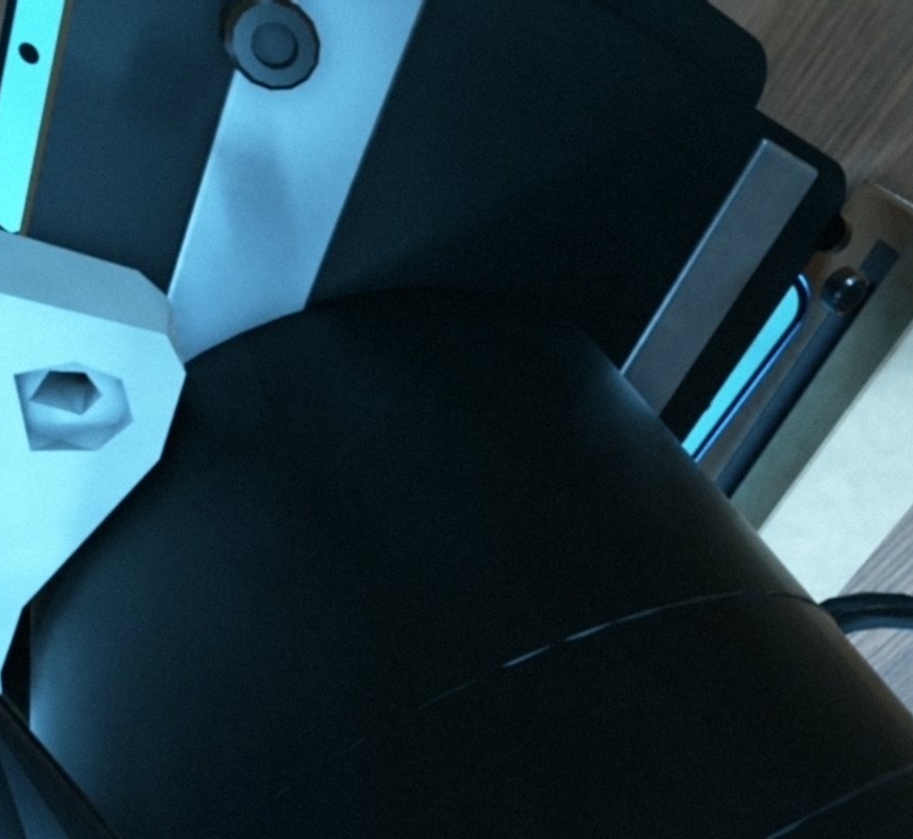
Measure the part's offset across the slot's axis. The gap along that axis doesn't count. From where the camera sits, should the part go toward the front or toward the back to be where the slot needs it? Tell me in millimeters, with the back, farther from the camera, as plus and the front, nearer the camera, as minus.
-14 mm
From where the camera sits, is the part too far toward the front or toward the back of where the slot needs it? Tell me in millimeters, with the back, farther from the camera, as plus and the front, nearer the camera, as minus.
+14 mm
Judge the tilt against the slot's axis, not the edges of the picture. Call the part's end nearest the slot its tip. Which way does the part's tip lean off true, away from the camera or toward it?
Away
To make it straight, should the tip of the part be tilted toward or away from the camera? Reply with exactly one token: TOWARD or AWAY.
TOWARD
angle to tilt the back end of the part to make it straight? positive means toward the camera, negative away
-3°
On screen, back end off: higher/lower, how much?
Higher, 3°
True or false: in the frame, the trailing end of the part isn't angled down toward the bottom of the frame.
True
